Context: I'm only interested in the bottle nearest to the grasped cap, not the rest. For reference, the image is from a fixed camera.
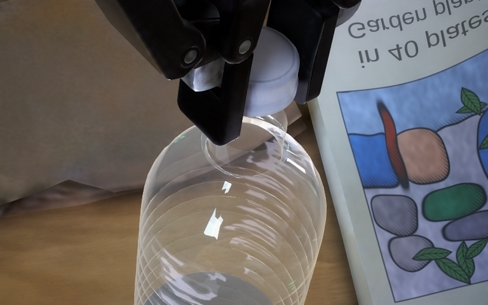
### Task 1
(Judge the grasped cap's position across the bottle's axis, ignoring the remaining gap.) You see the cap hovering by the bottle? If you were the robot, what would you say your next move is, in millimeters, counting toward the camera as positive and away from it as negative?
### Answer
+2.8 mm
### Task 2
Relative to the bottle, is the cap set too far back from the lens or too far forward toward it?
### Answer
Too far back from the lens, 2.8 mm.
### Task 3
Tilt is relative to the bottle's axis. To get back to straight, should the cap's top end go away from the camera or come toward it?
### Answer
Toward
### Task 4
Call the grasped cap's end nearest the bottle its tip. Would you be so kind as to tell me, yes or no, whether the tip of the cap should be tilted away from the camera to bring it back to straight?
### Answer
Yes
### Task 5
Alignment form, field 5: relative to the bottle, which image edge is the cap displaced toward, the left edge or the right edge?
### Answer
Left edge
